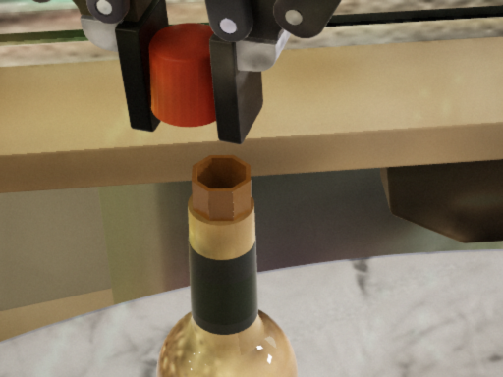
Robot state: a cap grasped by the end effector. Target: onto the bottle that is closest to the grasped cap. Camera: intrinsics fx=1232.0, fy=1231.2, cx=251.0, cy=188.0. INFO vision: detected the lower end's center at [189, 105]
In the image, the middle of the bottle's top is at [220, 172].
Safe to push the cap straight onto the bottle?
No. Tilt the cap's tail end 3 deg nearer to the camera, pivoting on its lower end. Move the cap 8.4 mm to the right and 7.1 mm nearer to the camera. Then push it straight on.
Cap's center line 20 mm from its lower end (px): [186, 46]
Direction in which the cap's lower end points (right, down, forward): [0.02, 0.80, 0.60]
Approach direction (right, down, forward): [0.01, 0.77, 0.64]
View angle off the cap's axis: 57 deg
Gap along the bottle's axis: 20.1 mm
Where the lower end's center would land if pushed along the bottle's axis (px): [192, 159]
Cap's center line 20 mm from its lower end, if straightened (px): [186, 48]
